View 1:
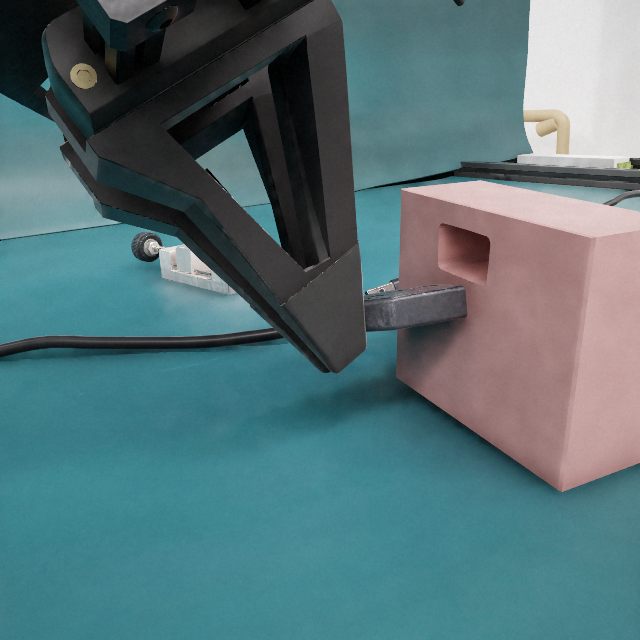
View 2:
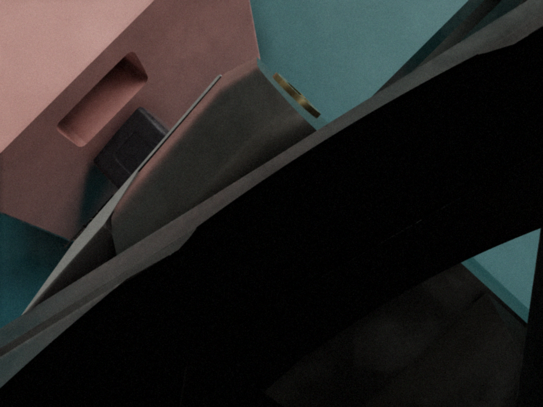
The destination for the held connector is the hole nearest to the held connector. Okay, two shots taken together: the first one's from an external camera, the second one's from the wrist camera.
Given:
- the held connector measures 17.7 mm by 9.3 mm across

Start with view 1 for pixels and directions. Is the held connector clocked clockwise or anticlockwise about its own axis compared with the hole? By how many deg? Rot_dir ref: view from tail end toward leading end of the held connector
14° anticlockwise

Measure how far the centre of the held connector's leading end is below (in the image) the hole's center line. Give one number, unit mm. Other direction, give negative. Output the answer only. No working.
+12.3

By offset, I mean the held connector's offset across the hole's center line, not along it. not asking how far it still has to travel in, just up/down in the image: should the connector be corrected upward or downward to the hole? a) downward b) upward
b

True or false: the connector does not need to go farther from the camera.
True

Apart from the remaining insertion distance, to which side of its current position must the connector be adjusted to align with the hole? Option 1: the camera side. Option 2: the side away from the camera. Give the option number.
1
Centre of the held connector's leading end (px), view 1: [450, 299]
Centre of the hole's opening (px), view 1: [462, 253]
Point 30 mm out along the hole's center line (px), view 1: [369, 268]
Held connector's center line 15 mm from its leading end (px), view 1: [404, 307]
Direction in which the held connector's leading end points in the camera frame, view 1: [0.92, -0.15, 0.36]
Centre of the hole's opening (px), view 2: [105, 101]
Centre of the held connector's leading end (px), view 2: [123, 136]
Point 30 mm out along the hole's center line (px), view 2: [207, 191]
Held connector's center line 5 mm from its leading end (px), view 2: [137, 150]
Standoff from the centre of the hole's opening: 1.4 mm
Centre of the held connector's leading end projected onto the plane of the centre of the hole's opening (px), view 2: [119, 132]
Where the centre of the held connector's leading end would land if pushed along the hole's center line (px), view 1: [454, 299]

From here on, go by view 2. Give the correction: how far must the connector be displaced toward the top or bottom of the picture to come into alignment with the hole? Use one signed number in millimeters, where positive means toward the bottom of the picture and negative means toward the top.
-3.1 mm

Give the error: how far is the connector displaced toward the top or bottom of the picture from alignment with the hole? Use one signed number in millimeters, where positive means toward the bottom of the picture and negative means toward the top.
+3.1 mm
